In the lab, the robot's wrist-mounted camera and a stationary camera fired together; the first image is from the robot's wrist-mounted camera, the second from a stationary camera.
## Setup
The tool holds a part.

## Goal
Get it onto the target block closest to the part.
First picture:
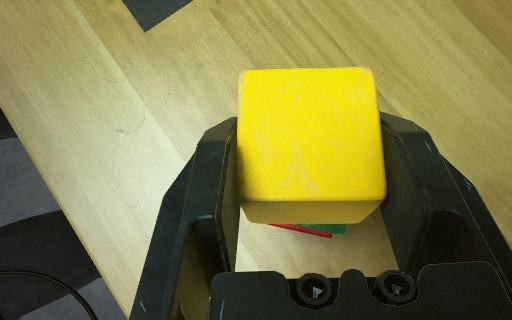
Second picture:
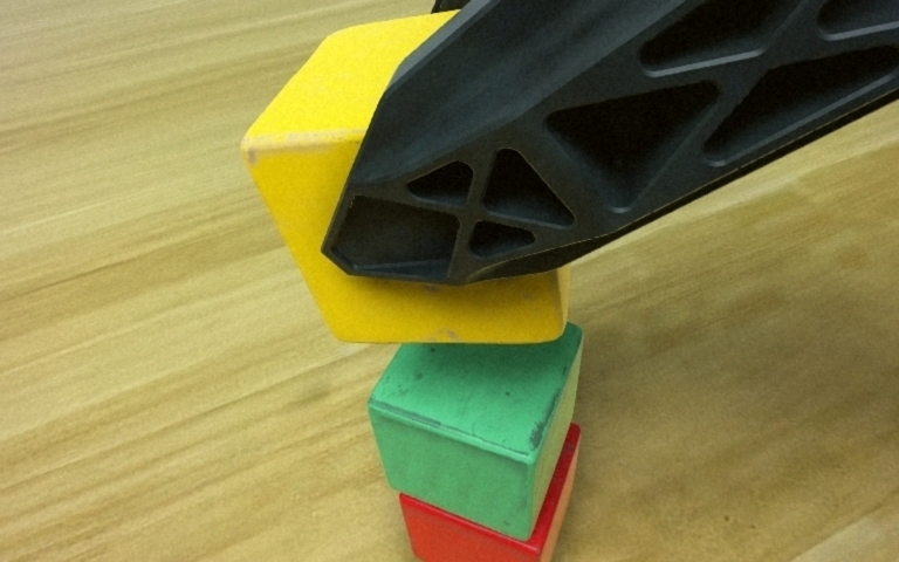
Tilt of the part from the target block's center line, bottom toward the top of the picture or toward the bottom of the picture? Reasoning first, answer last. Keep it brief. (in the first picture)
Bottom at (301, 171)
30 mm back along its center line: (306, 142)
If it were straight, that would be at (304, 157)
The difference has a component of 14.8 px toward the top of the picture
At about 3.26 px/mm, that's 14.8 / 3.26 = 4.5 mm
Its top leans asin(4.5 / 30) = 9° that way, so its bottom points toward the bottom of the picture
So: down

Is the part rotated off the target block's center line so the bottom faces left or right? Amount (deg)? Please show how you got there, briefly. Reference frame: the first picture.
Bottom at (301, 171)
30 mm back along its center line: (306, 142)
If it were straight, that would be at (304, 157)
The difference has a component of 2.2 px right
At about 3.34 px/mm, that's 2.2 / 3.34 = 0.7 mm
Its top leans asin(0.7 / 30) = 1° that way, so its bottom points left
So: 1 degree left

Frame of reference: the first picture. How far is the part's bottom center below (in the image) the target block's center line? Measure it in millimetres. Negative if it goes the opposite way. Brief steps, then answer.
Bottom at (301, 171), target block at (310, 183)
Gap along the axis ≈ 34.6 mm
Pushed straight on, it lands at (299, 181)
Its miss has a component of 2.3 px toward the top of the picture
Scale that way ≈ 2.13 px/mm
Offset = 2.3 / 2.13 = 1.1 mm
So: -1.1

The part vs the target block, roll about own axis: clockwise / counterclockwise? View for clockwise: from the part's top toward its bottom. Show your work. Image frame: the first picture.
Across its bottom, its midline runs from (248, 171) to (355, 170)
Matched to the target block, that would run from (250, 160) to (355, 182)
So it's rolled about 13° counterclockwise
So: counterclockwise
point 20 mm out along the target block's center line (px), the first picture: (312, 178)
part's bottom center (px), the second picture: (463, 266)
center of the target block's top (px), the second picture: (479, 361)
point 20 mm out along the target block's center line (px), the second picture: (476, 302)
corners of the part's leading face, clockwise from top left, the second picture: (391, 209), (576, 197), (566, 348), (332, 347)
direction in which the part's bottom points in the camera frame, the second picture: [0.21, 0.73, 0.65]
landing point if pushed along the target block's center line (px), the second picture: (471, 377)
